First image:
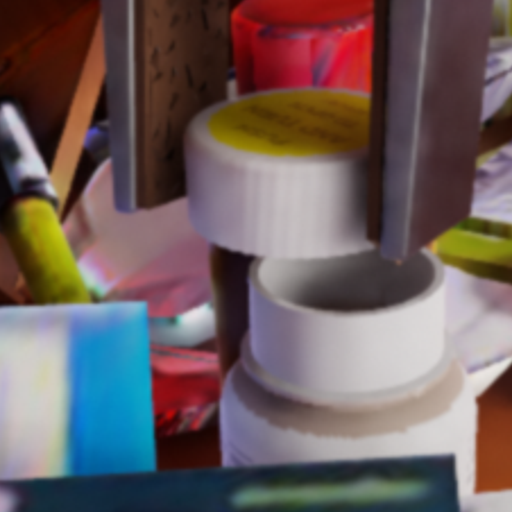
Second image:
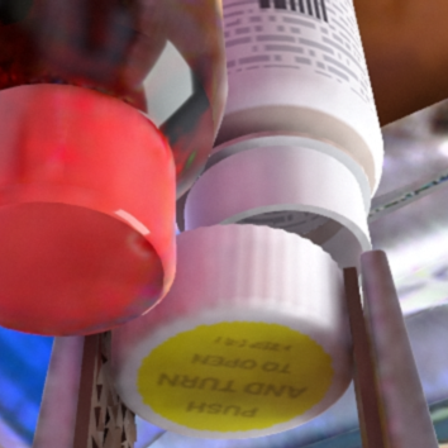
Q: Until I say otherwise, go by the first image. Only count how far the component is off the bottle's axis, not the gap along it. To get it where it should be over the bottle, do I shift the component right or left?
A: right
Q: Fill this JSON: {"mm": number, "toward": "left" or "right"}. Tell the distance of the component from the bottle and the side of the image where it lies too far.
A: {"mm": 6.5, "toward": "left"}
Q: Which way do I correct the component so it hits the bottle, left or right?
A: right
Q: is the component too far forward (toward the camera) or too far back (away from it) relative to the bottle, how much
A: too far back, 6.1 mm
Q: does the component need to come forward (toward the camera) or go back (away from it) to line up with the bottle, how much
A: forward, 6.1 mm
